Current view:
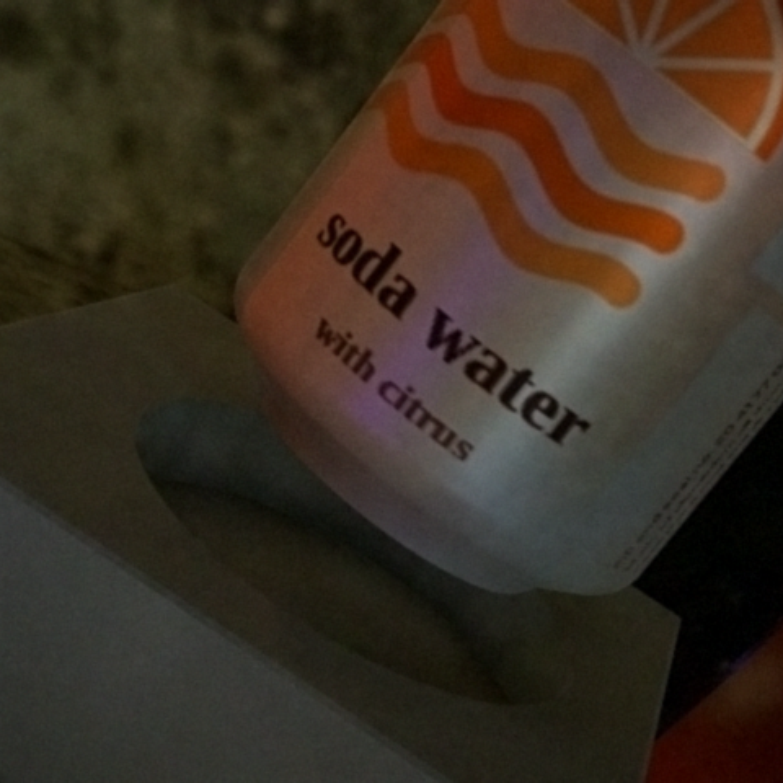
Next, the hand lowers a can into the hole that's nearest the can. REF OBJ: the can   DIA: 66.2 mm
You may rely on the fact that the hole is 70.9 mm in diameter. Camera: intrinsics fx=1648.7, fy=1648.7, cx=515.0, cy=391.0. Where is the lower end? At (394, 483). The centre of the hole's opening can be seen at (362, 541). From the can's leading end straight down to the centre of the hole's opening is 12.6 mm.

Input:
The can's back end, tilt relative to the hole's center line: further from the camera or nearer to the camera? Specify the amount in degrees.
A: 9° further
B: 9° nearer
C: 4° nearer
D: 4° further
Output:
D

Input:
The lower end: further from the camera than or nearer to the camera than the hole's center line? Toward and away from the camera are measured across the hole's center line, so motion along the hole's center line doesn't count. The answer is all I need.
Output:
Nearer

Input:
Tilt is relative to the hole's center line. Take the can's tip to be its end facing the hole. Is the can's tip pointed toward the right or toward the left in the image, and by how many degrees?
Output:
Toward the left, 6°
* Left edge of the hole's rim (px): (148, 408)
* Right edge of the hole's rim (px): (574, 674)
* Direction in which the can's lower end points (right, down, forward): [-0.61, 0.78, 0.15]
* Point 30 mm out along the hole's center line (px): (473, 366)
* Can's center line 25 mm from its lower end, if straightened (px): (491, 328)
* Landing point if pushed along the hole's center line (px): (346, 558)
